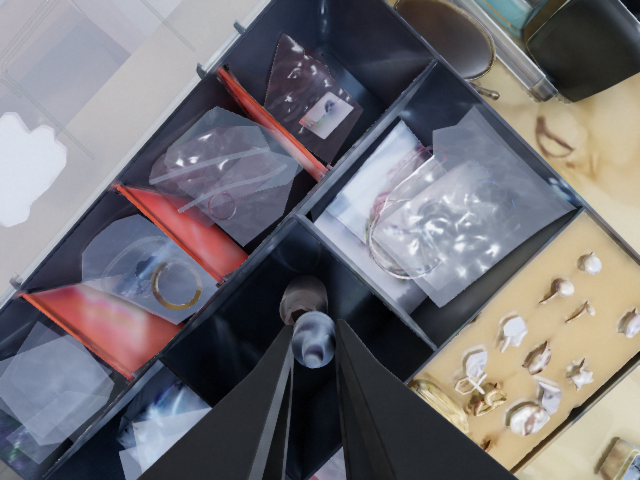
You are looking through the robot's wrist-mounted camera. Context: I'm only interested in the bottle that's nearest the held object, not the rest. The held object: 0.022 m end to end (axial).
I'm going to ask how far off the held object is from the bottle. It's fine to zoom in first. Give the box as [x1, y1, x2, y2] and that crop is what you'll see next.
[240, 290, 340, 390]
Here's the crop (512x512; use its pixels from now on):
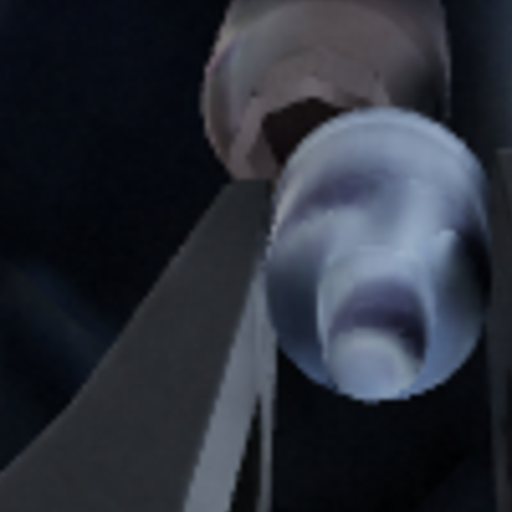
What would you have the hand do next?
Move the held object 6 mm left and 3 mm closer to the camera. Then push it straight on.
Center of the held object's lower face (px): [384, 216]
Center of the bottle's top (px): [311, 159]
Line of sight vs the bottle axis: 21 degrees
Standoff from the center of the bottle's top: 2 mm
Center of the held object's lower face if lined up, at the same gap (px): [308, 170]
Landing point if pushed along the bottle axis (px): [385, 204]
